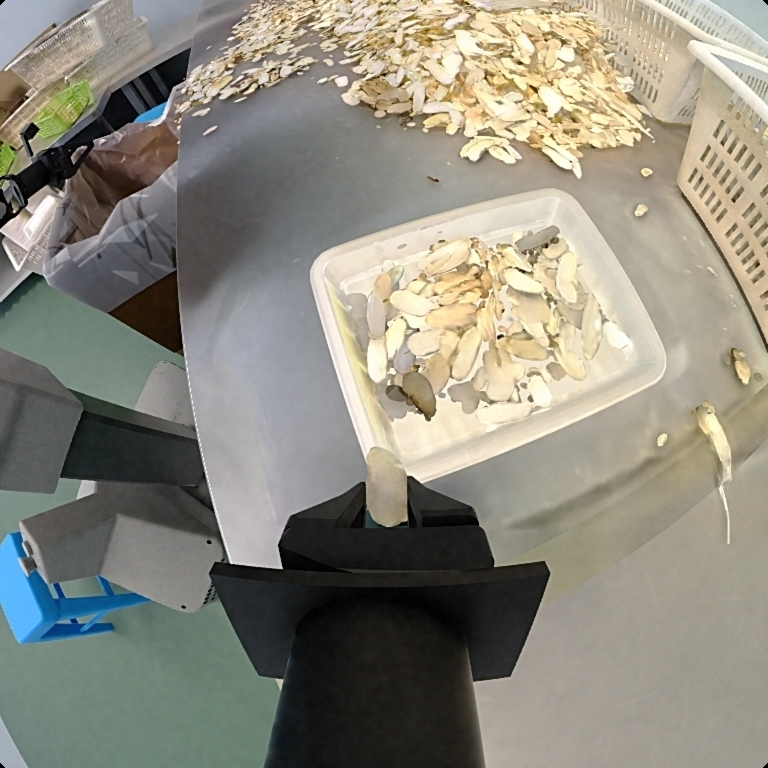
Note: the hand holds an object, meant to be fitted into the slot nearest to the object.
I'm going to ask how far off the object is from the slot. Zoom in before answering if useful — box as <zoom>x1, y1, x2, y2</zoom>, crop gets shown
<zoom>330, 430, 460, 560</zoom>
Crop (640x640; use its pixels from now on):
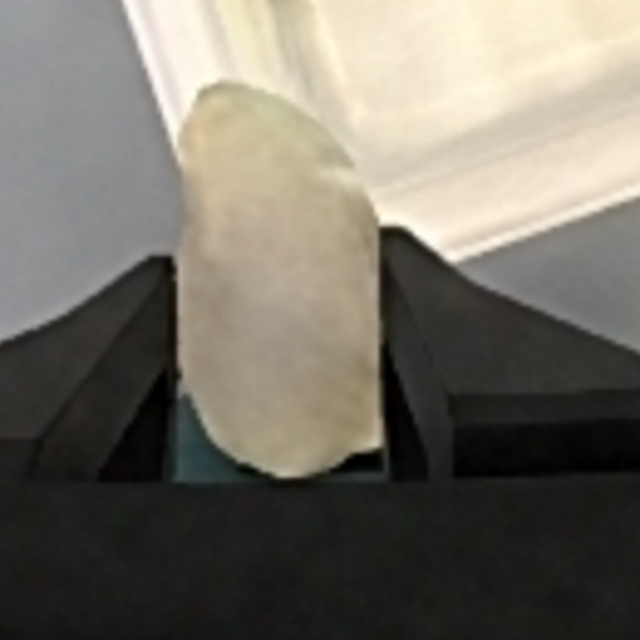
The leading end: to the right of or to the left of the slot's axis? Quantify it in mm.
left, 5 mm
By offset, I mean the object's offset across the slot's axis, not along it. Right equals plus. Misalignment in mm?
-5 mm
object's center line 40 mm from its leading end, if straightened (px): (248, 172)
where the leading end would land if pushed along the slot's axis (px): (307, 481)
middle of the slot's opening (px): (351, 462)
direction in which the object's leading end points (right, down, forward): [0.14, 0.99, 0.08]
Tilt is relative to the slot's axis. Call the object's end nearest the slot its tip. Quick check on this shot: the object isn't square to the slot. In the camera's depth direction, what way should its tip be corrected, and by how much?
Away from the camera, 9°
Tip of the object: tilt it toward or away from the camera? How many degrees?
Away, 9°
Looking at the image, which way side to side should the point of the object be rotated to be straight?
Right
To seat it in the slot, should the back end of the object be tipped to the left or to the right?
left
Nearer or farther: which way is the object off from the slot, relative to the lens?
Nearer
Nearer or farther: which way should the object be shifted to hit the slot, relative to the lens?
Farther
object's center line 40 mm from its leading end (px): (256, 149)
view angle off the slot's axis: 55 degrees
